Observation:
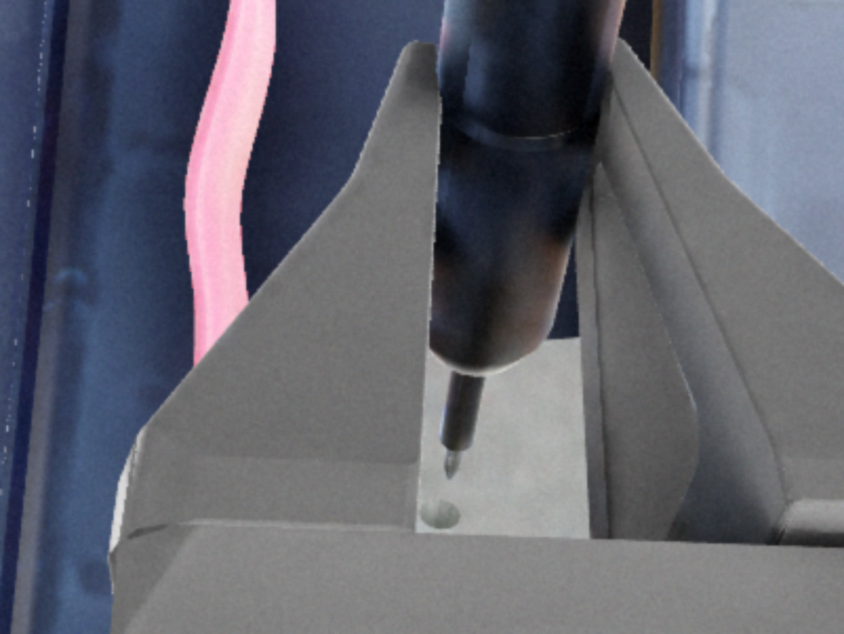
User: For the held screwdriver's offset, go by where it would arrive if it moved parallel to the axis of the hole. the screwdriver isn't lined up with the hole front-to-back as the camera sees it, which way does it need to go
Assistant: forward, toward the camera
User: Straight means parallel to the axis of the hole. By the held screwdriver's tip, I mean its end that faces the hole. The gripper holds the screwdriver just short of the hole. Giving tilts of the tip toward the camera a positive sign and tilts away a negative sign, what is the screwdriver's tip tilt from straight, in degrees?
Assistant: -14°
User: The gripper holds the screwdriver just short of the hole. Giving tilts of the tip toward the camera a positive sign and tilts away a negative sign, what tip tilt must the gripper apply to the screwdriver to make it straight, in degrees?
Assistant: +14°
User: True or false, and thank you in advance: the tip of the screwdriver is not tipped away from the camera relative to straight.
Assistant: False
